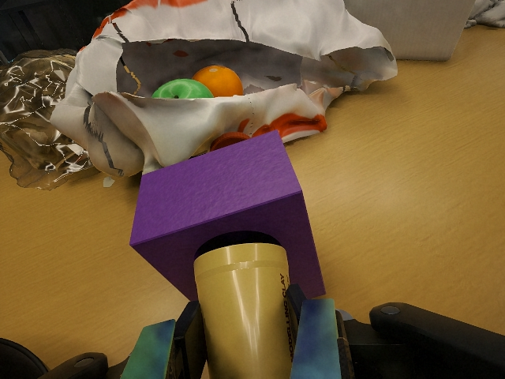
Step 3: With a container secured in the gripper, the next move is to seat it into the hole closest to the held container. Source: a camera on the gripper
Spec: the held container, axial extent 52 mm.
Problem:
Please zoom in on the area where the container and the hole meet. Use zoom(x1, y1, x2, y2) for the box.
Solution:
zoom(80, 79, 380, 379)
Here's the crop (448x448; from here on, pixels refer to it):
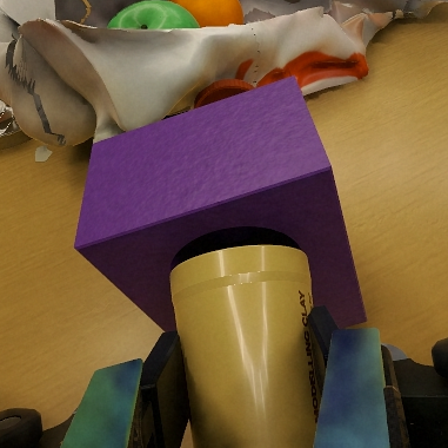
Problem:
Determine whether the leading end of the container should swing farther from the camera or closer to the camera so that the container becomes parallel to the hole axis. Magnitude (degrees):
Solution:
farther, 17 degrees
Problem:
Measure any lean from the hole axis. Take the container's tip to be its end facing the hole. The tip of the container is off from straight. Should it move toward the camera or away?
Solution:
away
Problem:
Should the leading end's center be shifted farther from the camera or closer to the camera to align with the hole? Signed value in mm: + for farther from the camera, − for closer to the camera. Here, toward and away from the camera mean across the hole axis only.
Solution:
+11.3
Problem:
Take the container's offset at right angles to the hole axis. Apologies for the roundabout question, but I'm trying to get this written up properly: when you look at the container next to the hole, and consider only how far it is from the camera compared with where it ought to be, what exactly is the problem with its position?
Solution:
It's too close to the camera
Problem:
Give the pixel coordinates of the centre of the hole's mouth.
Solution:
(238, 269)
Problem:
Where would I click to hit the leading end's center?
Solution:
(240, 268)
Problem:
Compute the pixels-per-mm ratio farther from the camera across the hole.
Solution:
1.5
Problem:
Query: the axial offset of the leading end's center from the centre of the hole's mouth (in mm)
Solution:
6.9 mm
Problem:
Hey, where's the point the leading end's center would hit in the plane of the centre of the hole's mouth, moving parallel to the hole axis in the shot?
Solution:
(237, 251)
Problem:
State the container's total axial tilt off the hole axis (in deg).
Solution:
17 degrees
